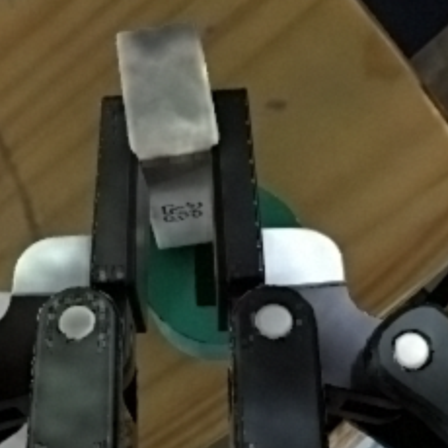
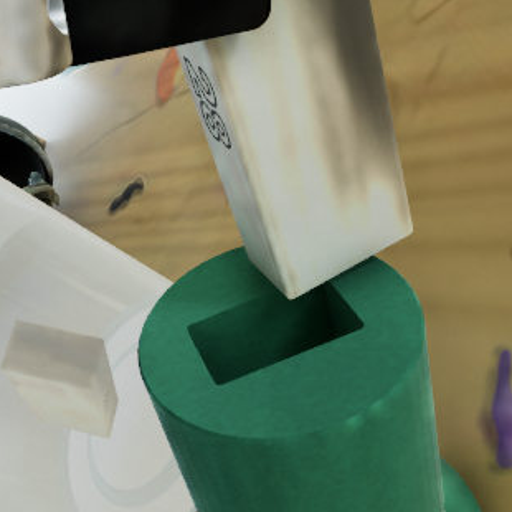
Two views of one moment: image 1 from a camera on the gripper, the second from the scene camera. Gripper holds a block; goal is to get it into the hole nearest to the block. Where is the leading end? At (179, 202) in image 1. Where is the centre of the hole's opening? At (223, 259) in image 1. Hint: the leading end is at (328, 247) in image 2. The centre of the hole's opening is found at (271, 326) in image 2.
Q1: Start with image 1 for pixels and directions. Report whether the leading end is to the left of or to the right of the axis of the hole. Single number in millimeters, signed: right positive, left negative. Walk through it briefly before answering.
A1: Leading end at (179, 202), hole at (223, 259)
Gap along the axis ≈ 1.3 mm
Pushed straight in, it lands at (179, 204)
Its miss has a component of 45.5 px left
Scale that way ≈ 3.68 px/mm
Offset = 45.5 / 3.68 = 12.4 mm
Answer: -12.4
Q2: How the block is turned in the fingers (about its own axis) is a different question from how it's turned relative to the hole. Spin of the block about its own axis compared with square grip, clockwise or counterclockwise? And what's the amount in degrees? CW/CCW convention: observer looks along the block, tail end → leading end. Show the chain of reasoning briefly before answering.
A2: Across its leading end, its midline runs from (152, 206) to (205, 198)
Square in the fingers, that would run from (152, 203) to (206, 201)
So it's rolled about 7° counterclockwise
Answer: 7 degrees counterclockwise
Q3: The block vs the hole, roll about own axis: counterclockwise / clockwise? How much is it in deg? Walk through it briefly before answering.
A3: Across its leading end, its midline runs from (152, 206) to (205, 198)
Matched to the hole, that would run from (152, 203) to (206, 201)
So it's rolled about 7° counterclockwise
Answer: 7 degrees counterclockwise
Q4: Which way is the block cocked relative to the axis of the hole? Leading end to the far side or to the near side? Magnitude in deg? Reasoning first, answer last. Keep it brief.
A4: If it were straight, the block would be seen about 18° from end-on
It's seen about 15° from end-on
Its tail end leans 18 - 15 = 3° to the near side, so its leading end points to the far side
Answer: 3 degrees to the far side
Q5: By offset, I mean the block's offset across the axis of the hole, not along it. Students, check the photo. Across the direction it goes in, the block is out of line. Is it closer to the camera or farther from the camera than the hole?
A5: Farther
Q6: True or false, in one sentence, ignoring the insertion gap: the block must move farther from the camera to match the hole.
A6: False, it must not move farther from the camera.
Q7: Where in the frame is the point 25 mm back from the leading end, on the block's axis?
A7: (176, 175)
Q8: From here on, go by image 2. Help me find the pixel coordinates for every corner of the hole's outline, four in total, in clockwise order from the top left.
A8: (185, 326), (321, 271), (366, 326), (216, 387)
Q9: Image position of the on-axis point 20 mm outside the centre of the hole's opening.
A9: (247, 235)
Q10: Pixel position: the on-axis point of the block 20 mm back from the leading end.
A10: (304, 157)
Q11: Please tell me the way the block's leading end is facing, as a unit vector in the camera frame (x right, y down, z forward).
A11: [0.39, 0.73, 0.55]
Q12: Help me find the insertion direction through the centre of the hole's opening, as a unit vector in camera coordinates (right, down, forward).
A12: [0.34, 0.76, 0.56]
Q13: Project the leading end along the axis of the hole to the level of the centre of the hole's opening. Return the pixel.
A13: (329, 253)
